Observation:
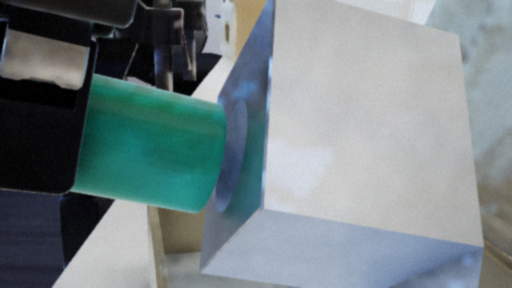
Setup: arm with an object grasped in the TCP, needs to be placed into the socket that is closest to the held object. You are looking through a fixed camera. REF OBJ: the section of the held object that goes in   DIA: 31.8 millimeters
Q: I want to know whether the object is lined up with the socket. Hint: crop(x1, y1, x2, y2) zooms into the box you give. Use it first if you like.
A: crop(80, 38, 330, 288)
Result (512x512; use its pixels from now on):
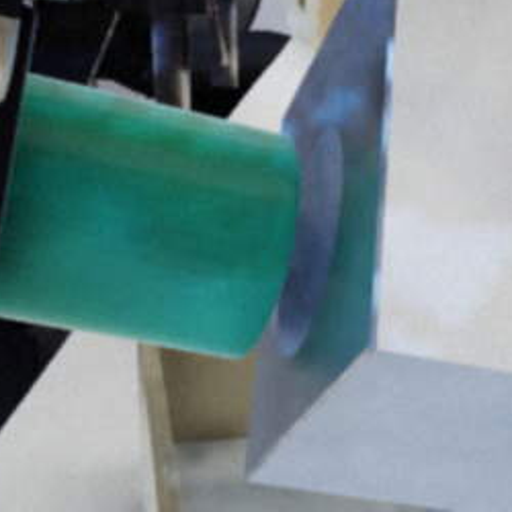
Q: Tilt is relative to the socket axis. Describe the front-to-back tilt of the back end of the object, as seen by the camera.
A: Leaning toward the camera
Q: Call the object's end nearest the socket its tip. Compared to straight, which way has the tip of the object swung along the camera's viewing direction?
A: Away from the camera
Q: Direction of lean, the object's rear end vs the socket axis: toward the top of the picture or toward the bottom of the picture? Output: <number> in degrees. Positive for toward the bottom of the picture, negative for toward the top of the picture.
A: -1
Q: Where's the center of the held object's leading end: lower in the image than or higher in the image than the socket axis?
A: Lower
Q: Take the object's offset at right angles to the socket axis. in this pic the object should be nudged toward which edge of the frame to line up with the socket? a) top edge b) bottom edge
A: a
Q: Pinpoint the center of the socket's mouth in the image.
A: (308, 241)
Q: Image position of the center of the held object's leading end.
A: (261, 246)
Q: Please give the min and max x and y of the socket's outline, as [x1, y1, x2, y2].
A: [277, 128, 342, 356]
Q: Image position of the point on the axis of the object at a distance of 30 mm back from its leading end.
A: (45, 200)
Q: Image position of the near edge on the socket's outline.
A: (334, 245)
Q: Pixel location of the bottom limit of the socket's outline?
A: (285, 355)
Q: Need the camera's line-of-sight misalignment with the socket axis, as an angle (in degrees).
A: 78°
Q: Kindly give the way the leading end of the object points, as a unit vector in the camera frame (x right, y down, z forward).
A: [0.92, 0.21, 0.33]
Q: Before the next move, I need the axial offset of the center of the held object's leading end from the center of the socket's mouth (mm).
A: 6.5 mm
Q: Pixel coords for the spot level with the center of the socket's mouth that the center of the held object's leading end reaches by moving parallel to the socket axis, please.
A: (306, 255)
